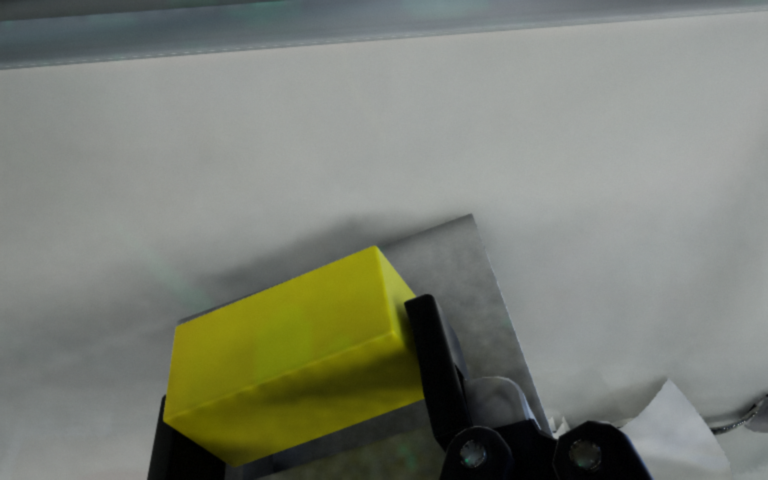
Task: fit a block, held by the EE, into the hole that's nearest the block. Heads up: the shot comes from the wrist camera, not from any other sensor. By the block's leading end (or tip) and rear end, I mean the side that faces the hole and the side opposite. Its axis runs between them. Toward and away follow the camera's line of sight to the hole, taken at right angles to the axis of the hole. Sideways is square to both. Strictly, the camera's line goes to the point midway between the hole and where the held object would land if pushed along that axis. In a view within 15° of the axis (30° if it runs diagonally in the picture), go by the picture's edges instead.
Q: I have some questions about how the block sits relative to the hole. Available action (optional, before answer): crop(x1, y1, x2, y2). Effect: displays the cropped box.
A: crop(200, 70, 610, 480)
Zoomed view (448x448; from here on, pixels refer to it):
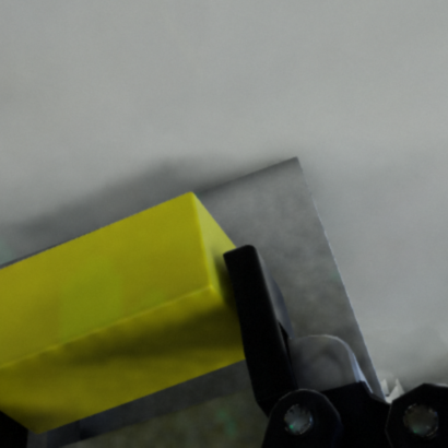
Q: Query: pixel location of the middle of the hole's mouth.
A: [155, 360]
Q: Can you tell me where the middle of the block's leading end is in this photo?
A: [144, 344]
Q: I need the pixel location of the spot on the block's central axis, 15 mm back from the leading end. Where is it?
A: [115, 313]
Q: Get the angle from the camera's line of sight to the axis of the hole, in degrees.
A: 37 degrees
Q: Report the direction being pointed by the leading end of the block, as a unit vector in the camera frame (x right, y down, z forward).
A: [0.39, 0.65, 0.65]
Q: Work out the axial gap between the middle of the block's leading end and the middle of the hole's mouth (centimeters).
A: 0.79 cm
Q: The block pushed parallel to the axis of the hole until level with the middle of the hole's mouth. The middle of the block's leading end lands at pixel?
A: [156, 359]
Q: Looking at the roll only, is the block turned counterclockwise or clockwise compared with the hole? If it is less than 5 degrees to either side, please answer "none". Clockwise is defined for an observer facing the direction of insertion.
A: none
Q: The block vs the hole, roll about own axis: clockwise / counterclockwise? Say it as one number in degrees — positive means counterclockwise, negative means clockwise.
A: 0
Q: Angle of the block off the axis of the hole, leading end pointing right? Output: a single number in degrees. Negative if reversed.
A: 1
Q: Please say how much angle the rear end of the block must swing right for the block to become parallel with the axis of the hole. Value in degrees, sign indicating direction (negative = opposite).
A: 1
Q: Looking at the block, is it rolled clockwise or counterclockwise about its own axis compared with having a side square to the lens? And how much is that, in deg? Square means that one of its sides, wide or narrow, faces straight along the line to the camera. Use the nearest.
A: Clockwise, 30 degrees
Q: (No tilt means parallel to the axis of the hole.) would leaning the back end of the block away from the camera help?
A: no
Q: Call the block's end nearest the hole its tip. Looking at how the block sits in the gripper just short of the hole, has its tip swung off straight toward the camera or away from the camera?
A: Its tip has swung 3° toward the camera.
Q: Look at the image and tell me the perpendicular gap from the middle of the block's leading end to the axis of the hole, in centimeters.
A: 0.03 cm
